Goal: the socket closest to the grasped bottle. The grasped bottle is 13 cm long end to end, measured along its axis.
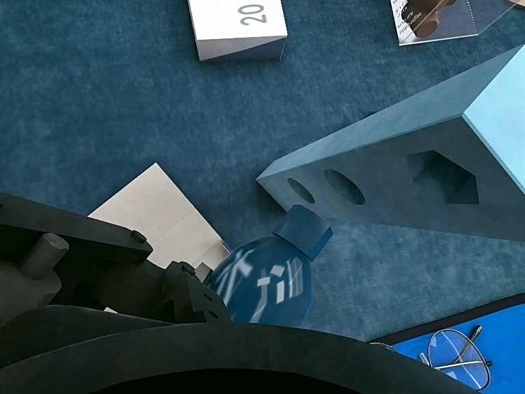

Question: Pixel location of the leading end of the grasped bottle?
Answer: (313, 218)

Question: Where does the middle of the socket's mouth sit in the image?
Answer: (343, 187)

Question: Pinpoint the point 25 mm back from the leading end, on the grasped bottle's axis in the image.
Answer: (279, 264)

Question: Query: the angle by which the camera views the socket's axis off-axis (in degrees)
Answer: 70°

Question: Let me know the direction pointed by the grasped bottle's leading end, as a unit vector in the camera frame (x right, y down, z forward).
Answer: [0.61, -0.77, 0.17]

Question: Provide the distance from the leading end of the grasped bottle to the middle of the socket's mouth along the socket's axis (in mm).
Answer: 19.0 mm

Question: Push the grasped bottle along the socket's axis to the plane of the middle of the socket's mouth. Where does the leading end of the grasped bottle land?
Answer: (341, 188)

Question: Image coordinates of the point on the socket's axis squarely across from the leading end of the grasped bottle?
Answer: (315, 217)

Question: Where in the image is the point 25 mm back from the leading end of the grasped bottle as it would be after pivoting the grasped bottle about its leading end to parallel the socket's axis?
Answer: (274, 259)

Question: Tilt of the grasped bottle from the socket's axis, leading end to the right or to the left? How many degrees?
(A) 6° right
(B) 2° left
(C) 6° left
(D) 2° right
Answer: C

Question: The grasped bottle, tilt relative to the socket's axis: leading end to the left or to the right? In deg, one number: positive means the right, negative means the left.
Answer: -6

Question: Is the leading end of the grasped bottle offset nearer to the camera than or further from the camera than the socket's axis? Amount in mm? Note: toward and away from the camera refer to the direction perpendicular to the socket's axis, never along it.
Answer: further, 3.4 mm
